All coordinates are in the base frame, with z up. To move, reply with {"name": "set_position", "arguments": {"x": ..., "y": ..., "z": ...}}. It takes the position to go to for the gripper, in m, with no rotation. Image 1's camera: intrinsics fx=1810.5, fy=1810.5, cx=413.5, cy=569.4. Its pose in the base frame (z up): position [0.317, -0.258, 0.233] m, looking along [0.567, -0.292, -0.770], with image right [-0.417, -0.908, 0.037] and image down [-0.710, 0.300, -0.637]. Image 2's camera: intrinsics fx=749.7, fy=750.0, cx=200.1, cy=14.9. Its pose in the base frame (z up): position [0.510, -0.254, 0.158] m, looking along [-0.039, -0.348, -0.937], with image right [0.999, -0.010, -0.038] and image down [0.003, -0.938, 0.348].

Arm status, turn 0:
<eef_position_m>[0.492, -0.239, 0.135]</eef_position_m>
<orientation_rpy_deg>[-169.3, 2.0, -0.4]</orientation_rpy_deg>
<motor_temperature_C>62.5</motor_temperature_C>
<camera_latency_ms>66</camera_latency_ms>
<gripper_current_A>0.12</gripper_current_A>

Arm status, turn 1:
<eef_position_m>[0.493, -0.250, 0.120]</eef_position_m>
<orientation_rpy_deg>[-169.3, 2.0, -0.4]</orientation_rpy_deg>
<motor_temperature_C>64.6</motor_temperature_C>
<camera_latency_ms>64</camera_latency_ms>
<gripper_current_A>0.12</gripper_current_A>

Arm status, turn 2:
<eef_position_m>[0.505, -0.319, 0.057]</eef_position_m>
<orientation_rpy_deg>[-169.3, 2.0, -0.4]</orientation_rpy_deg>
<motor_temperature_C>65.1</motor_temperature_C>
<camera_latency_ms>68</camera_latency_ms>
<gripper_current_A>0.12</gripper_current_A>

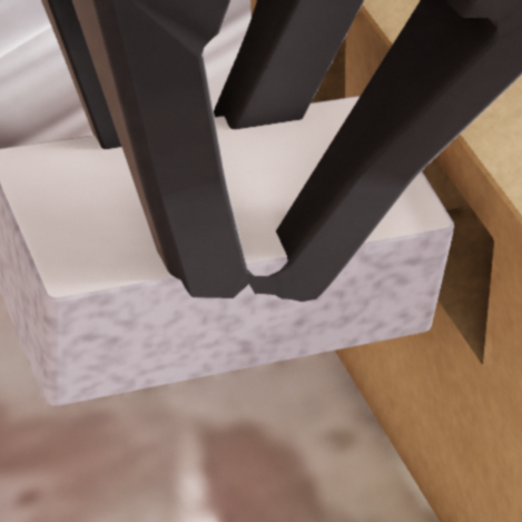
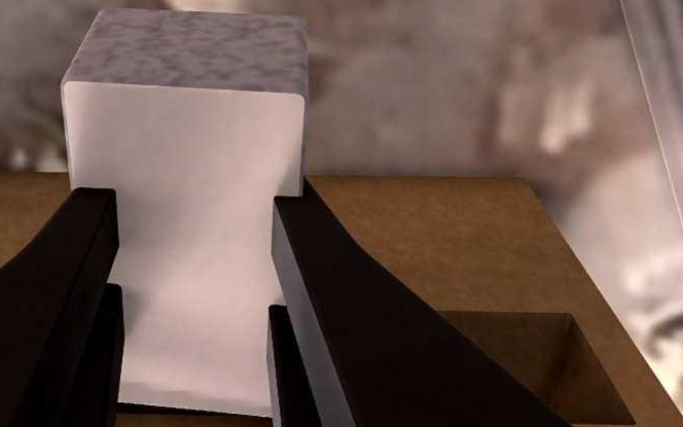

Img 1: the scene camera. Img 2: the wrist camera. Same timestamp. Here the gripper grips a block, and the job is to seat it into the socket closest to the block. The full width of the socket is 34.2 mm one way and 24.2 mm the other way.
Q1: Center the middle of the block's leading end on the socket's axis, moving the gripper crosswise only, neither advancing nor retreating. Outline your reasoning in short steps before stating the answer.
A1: Now at [0.505, -0.319, 0.057]
Move by [-0.001, 0.000, -0.005]
x: 0.505 - 0.001 = 0.504
y: -0.319 + 0.000 = -0.319
z: 0.057 - 0.005 = 0.052
So: {"name": "set_position", "arguments": {"x": 0.504, "y": -0.319, "z": 0.052}}
